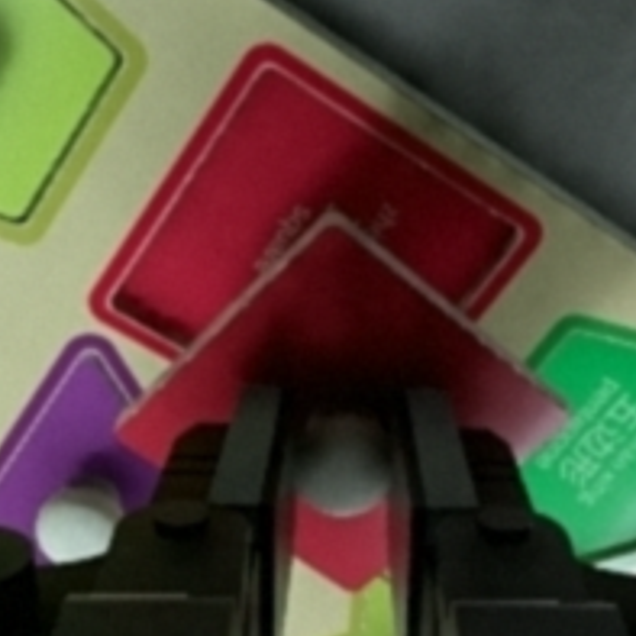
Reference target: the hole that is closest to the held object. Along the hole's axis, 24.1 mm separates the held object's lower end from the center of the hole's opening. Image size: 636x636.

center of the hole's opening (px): [313, 269]
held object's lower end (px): [343, 412]
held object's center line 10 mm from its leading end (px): [343, 460]
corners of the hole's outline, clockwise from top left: [265, 60], [525, 232], [353, 447], [104, 305]
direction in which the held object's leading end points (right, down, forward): [-0.02, -0.54, 0.84]
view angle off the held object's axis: 37°
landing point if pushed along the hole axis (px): [345, 326]
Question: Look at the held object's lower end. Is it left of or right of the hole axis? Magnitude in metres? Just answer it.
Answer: 0.0050 m right
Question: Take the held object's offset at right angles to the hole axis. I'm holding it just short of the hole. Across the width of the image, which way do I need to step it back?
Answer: To the left.
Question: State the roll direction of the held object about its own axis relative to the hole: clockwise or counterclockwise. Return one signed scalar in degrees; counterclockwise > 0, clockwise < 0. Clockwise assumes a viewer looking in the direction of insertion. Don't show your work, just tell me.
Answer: -9
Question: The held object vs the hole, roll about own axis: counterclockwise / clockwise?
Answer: clockwise
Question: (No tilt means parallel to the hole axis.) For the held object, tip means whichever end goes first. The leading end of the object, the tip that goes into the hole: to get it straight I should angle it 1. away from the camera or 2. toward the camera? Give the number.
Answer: 1
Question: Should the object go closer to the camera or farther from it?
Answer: Closer
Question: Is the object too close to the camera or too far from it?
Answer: Too far
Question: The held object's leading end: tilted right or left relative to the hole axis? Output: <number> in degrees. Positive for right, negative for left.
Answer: 0
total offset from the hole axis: 0.0103 m
